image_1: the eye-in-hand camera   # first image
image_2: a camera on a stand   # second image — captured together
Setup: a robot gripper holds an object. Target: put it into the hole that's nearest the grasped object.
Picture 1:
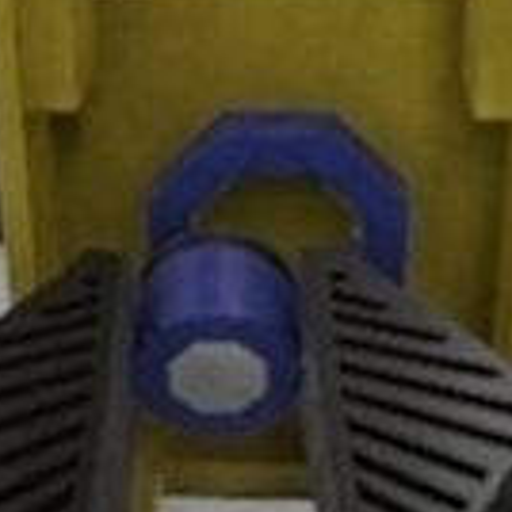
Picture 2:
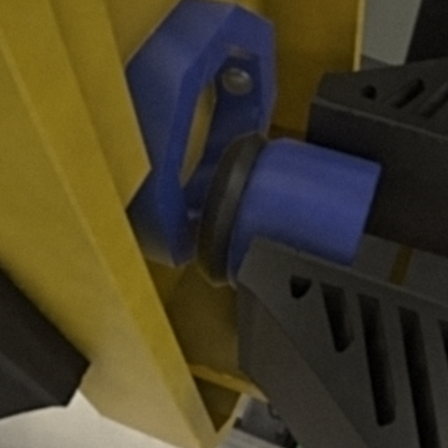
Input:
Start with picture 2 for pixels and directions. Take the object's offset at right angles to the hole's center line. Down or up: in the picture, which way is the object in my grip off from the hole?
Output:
down
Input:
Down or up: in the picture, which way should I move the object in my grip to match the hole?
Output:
up
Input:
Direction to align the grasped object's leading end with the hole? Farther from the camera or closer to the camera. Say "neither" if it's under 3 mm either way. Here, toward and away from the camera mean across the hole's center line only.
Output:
neither
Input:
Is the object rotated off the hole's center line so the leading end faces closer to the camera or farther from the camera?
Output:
Closer
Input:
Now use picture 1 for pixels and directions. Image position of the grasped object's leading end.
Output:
(216, 283)
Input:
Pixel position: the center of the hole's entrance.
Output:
(276, 251)
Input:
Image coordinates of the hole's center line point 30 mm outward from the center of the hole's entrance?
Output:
(269, 382)
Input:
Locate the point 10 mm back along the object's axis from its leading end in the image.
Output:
(216, 330)
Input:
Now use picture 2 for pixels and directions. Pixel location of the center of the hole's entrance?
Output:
(225, 139)
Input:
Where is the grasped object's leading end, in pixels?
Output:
(220, 204)
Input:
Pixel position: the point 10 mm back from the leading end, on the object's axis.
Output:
(290, 223)
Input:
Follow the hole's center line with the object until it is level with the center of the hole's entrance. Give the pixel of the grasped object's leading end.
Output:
(204, 199)
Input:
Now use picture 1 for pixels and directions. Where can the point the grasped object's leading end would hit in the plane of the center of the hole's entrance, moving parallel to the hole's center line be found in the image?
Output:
(217, 274)
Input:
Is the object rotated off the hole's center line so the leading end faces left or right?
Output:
Left
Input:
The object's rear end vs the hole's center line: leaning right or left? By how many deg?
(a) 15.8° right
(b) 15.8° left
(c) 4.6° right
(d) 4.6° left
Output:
c
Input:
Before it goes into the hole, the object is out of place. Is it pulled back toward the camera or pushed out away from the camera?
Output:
Pushed out
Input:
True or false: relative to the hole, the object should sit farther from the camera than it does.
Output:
False
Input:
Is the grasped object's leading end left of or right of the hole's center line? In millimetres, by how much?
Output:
8 mm left
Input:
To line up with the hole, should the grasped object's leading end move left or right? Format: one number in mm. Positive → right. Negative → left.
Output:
8
